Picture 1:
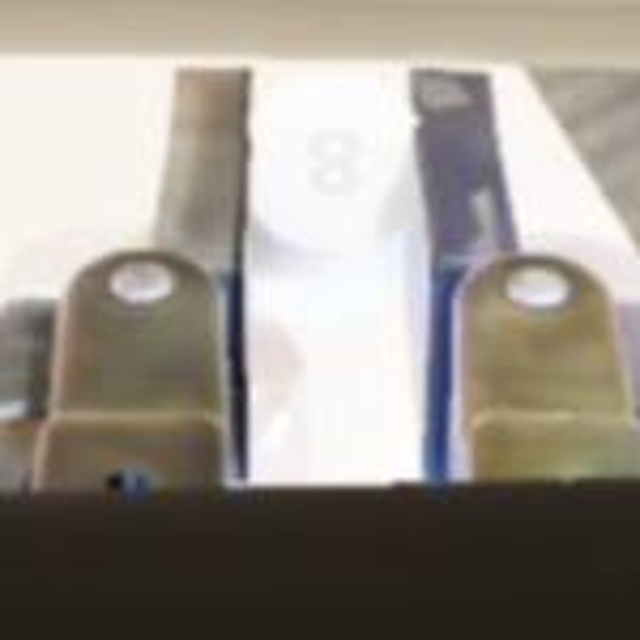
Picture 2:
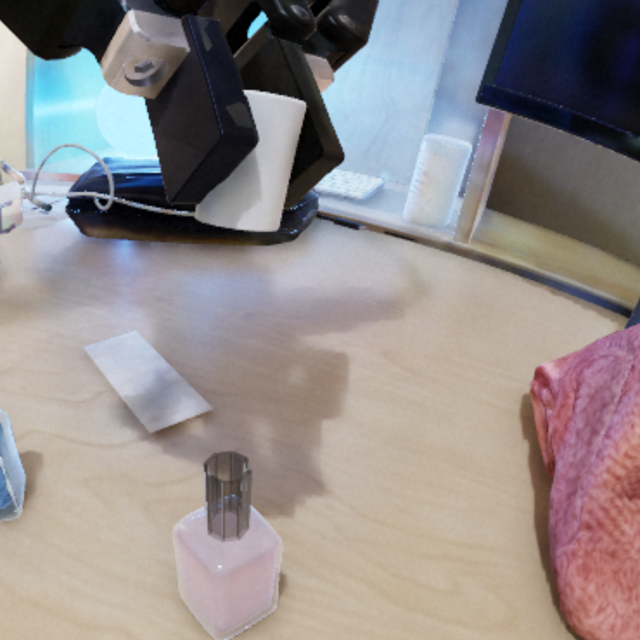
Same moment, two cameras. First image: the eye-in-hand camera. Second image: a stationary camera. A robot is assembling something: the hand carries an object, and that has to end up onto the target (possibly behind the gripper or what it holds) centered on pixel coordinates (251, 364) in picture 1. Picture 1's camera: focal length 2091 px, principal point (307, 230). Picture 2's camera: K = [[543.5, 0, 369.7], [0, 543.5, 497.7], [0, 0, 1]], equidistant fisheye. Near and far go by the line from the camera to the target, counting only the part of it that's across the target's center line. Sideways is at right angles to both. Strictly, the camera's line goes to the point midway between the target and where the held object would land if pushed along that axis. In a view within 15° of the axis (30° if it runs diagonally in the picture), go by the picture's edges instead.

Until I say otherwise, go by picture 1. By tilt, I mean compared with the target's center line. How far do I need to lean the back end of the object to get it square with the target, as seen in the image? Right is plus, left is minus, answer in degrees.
5.9°

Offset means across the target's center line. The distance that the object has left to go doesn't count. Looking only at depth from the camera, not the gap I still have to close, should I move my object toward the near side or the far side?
Toward the far side.

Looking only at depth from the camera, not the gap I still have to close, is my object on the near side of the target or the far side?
It's on the near side.

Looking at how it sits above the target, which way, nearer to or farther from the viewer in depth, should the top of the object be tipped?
Away from the viewer

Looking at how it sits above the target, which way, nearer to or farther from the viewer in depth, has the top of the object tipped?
Toward the viewer

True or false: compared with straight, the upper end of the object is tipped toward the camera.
True
